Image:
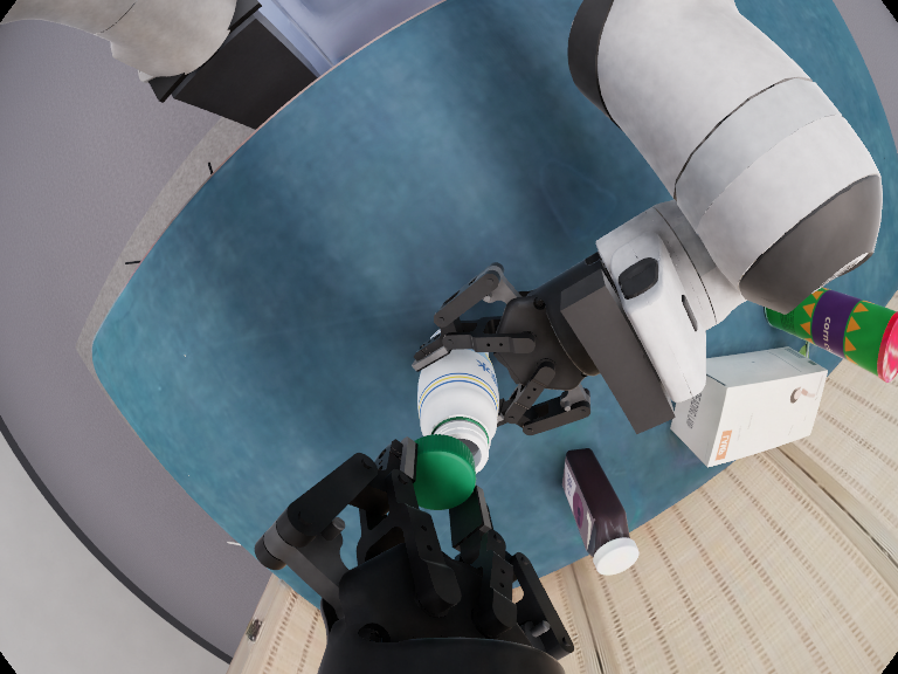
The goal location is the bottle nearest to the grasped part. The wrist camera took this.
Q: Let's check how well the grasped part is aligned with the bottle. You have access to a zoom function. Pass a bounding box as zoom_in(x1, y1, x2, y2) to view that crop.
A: zoom_in(350, 390, 510, 550)
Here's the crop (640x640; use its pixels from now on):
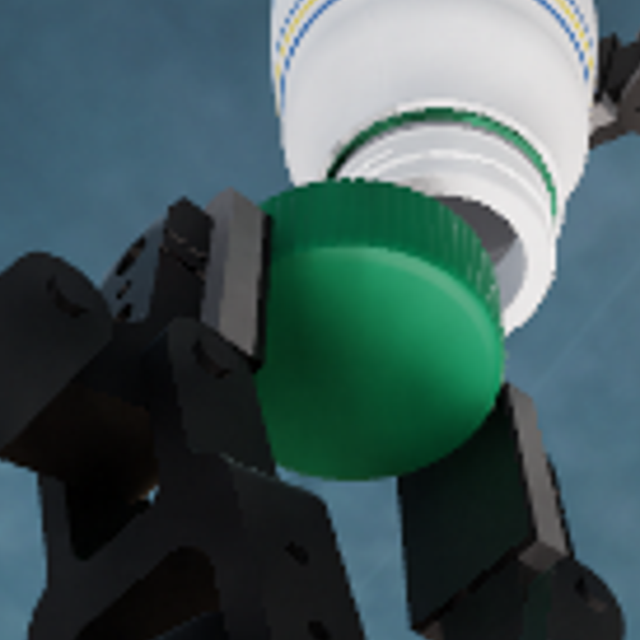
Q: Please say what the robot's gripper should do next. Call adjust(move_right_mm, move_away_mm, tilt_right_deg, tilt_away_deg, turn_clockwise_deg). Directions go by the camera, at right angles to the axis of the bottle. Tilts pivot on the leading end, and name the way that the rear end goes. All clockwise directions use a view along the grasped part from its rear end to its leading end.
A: adjust(12.7, 2.2, -2, 2, 0)
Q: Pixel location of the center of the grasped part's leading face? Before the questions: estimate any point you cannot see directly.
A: (351, 302)
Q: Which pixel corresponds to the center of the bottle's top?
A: (439, 267)
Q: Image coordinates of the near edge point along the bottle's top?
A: (442, 170)
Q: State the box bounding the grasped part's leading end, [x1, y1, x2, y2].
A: [204, 176, 499, 415]
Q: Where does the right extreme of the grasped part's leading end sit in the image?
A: (499, 301)
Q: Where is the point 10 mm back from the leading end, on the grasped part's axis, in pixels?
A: (351, 342)
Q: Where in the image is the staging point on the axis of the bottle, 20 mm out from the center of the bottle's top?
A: (441, 349)
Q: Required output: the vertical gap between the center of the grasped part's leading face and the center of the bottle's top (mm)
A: 12.2
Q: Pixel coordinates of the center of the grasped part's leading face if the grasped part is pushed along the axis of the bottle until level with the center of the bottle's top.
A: (354, 254)
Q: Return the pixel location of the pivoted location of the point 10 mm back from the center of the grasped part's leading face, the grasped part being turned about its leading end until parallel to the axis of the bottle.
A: (349, 345)
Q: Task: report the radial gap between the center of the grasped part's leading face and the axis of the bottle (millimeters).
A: 12.9
